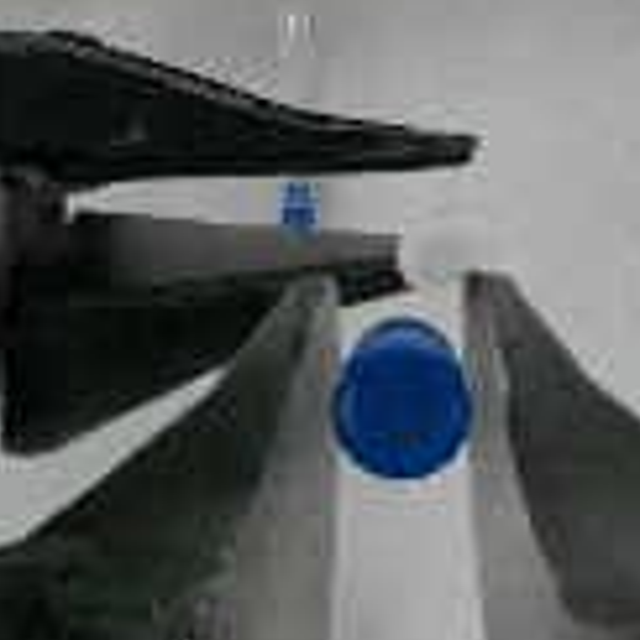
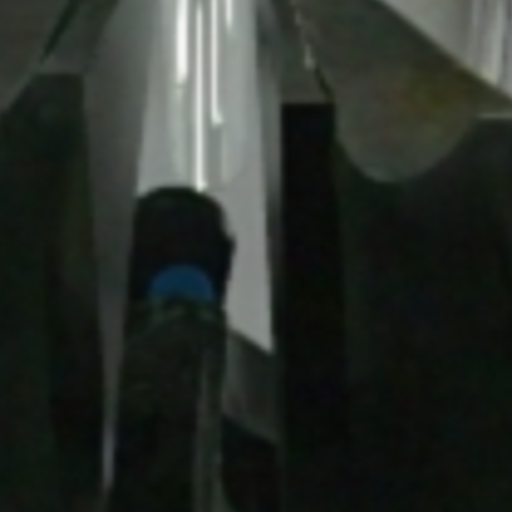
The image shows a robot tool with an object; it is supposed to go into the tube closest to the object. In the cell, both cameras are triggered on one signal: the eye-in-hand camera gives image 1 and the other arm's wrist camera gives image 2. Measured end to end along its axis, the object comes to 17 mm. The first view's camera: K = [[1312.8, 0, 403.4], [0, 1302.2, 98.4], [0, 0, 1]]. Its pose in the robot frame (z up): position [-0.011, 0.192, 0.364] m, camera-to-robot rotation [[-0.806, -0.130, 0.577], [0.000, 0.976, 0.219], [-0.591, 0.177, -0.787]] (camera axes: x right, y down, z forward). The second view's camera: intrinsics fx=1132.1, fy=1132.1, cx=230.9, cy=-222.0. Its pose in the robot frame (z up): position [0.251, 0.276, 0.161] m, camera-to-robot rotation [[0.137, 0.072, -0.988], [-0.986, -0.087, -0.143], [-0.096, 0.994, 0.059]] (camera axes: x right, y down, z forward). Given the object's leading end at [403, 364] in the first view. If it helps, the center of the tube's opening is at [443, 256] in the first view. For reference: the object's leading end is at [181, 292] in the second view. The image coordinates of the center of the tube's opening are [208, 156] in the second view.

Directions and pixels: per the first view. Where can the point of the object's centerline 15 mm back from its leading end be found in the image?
[401, 408]
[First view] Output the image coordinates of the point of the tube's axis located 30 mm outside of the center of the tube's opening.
[447, 306]
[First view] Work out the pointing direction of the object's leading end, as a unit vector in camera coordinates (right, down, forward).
[0.01, -0.07, 1.00]
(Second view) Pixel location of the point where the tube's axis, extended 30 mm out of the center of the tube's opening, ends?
[211, 254]
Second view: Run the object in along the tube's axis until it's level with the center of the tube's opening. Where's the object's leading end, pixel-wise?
[174, 184]
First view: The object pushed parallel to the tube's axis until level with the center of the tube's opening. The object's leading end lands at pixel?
[408, 296]
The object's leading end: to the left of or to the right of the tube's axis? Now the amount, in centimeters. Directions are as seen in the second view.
Left, 0.54 cm
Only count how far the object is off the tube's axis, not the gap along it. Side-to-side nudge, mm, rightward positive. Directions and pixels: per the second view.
5.4 mm
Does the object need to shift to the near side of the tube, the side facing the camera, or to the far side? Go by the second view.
far
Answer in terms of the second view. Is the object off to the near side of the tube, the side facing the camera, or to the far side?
near
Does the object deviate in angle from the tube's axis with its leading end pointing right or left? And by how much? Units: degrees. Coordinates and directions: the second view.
Hard to tell from this view: somewhere between 19° left and 11° right. I'd look again from closer, or from another side.
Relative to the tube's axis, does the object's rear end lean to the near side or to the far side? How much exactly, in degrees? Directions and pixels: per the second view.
Can't tell exactly from this view: probably between 3° to the near side and 26° to the far side. A closer look or another angle would help.
